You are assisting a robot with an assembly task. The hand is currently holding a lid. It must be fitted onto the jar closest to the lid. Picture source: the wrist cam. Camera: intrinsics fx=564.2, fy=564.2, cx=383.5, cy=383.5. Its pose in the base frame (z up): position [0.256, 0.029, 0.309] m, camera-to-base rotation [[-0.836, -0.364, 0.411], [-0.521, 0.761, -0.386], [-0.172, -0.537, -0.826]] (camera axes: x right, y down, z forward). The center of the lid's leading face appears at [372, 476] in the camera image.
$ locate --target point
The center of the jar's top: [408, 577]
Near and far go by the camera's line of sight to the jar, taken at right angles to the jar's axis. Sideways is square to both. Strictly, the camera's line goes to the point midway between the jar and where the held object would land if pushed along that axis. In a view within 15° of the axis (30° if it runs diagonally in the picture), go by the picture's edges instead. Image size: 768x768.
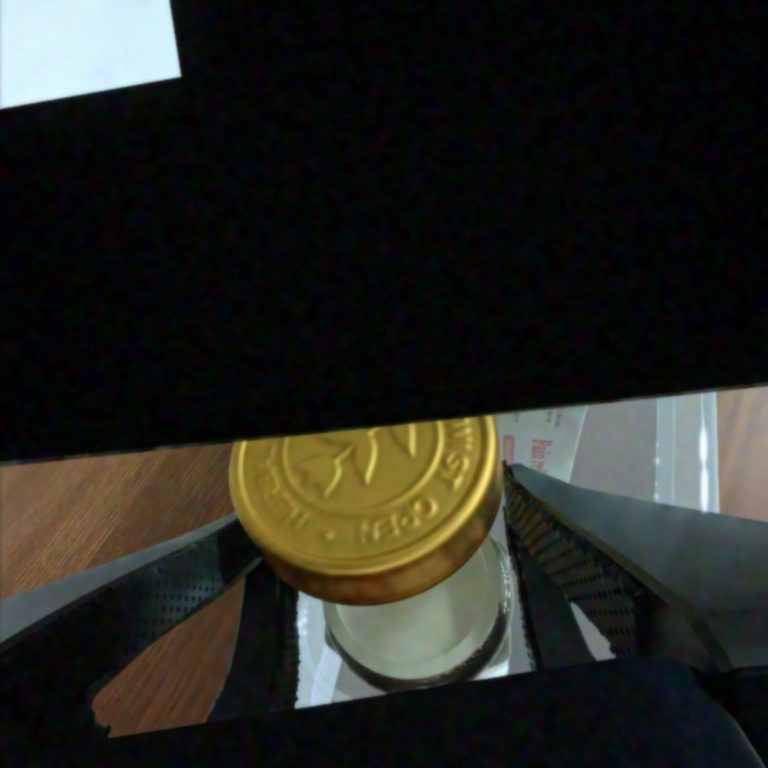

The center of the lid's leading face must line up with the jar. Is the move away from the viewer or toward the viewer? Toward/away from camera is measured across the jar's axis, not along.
Toward

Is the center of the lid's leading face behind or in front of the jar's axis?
Behind

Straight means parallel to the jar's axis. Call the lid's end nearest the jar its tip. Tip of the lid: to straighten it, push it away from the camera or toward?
Away

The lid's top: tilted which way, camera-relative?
Away from the camera.

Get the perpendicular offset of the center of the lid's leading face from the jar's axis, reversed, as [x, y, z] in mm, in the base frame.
[-5.2, 5.8, 0.0]

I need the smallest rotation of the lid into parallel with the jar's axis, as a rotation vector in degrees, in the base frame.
[-6, -3, 0]

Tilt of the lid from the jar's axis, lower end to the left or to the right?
Left

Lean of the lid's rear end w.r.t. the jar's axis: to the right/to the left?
Right

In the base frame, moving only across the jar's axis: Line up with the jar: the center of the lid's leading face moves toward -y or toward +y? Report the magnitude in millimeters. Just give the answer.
+y, 6 mm

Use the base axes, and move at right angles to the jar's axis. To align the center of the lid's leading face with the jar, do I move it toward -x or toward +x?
-x

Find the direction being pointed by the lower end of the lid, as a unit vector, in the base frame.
[-0.06, 0.10, -0.99]

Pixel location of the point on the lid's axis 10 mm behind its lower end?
[359, 441]

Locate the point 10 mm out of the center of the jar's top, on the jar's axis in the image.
[401, 563]

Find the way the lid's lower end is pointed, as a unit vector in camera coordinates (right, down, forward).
[0.16, 0.63, 0.76]
